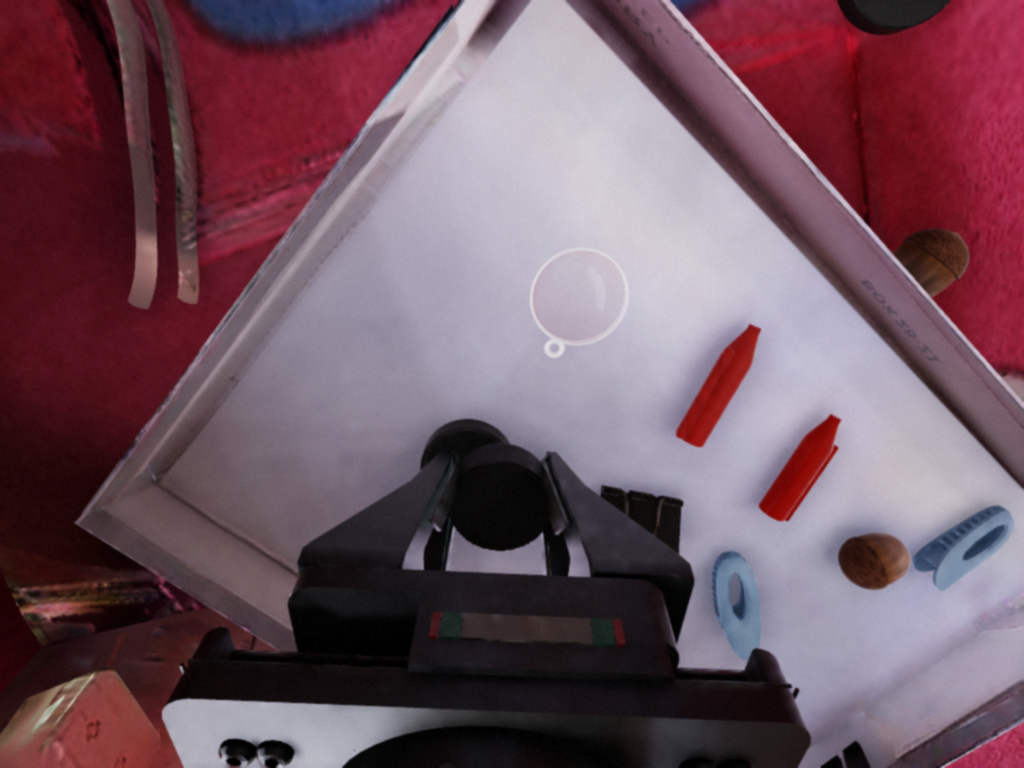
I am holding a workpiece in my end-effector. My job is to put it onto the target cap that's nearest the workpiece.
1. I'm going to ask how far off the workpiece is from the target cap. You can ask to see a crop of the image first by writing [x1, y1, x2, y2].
[390, 310, 680, 600]
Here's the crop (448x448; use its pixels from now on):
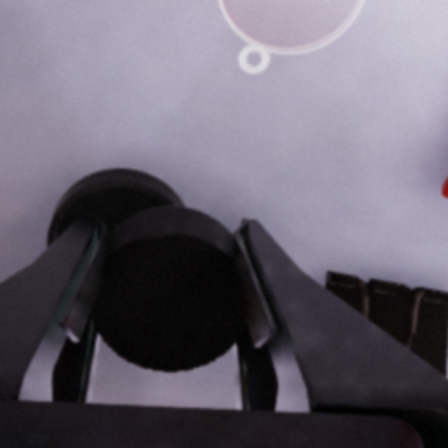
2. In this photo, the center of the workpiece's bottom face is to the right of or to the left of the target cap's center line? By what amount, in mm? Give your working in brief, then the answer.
Leading end at (171,272), target cap at (119,247)
Gap along the axis ≈ 6.5 mm
Pushed straight on, it lands at (171,257)
Its miss has a component of 52.9 px right
Scale that way ≈ 4.63 px/mm
Offset = 52.9 / 4.63 = 11.4 mm
So: 11.4 mm right
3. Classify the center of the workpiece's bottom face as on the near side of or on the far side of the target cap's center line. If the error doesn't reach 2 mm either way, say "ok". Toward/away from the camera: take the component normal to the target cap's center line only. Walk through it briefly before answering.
Leading end at (171,272), target cap at (119,247)
Gap along the axis ≈ 6.5 mm
Pushed straight on, it lands at (171,257)
Its miss has a component of 5.9 px to the far side
Scale that way ≈ 4.11 px/mm
Offset = 5.9 / 4.11 = 1.4 mm
So: ok
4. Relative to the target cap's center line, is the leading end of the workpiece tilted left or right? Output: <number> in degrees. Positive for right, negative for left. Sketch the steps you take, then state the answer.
Leading end at (171,272)
10 mm back along its center line: (170,298)
If it were straight, that would be at (170,298)
The difference has a component of 0.5 px left
At about 5.03 px/mm, that's 0.5 / 5.03 = 0.1 mm
Its rear end leans asin(0.1 / 10) = 1° that way, so its leading end points right
So: 1
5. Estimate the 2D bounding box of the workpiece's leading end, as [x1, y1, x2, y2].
[96, 204, 246, 337]
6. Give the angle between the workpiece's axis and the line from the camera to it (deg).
30
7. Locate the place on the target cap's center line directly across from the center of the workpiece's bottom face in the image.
(117,262)
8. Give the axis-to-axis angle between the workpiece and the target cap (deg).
1
